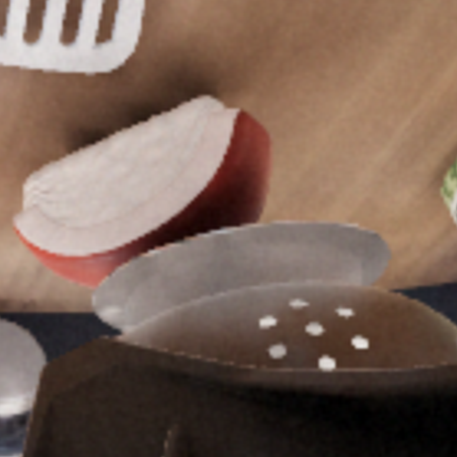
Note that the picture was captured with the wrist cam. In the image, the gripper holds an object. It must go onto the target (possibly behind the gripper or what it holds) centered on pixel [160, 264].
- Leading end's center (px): (242, 285)
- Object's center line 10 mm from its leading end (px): (250, 331)
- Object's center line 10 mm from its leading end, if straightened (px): (257, 328)
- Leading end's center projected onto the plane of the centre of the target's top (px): (225, 236)

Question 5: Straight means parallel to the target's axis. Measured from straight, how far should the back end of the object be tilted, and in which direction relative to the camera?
3°, toward the camera

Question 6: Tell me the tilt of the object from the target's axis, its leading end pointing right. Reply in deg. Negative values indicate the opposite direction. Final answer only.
+8

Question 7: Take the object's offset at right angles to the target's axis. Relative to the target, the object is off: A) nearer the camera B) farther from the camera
A

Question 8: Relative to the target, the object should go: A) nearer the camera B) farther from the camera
B
